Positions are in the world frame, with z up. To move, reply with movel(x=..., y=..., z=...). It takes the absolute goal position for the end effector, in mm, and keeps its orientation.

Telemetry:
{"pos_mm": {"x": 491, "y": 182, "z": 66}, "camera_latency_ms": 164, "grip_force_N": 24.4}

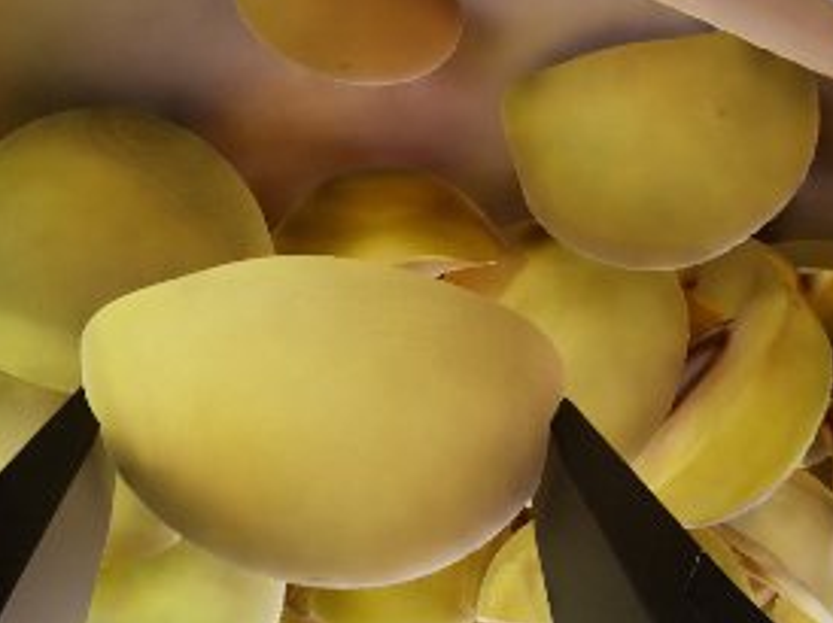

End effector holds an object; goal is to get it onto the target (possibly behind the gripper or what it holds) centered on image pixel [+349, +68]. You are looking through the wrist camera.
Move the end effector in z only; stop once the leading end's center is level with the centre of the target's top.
movel(x=491, y=182, z=17)
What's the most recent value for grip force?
24.4 N
